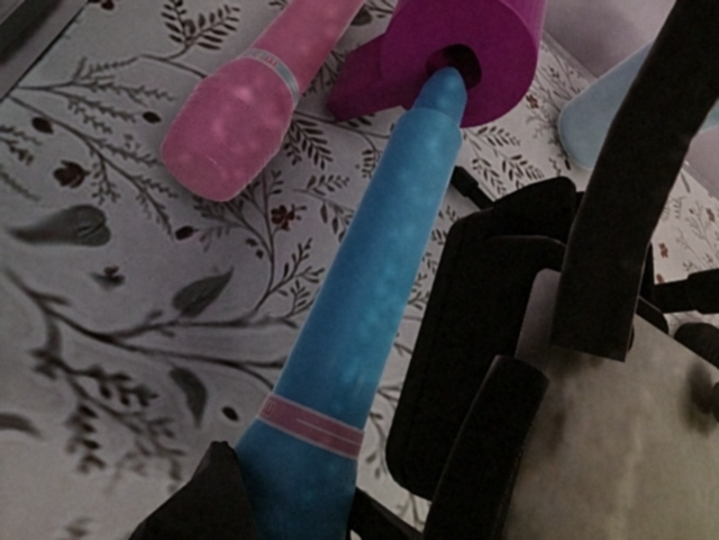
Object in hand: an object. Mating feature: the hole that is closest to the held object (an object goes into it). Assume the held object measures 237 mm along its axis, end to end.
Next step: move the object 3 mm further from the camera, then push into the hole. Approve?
No. That move goes the wrong way. Swing the object's tail end 4° to the right, pivoting on its leading end. Move the object 3 mm nearer to the camera. Then guide it straight in.

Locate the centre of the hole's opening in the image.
(453, 70)

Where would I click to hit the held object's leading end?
(449, 81)

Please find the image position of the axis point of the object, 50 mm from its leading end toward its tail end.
(419, 158)

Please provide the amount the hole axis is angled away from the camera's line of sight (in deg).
38°

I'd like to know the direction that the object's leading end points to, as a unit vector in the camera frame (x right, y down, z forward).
[0.36, -0.86, 0.35]

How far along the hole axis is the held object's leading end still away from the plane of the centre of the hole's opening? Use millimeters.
4 mm

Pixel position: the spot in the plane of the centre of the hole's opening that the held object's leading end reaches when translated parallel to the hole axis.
(451, 75)

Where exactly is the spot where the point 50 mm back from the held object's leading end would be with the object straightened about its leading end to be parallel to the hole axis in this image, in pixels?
(427, 158)
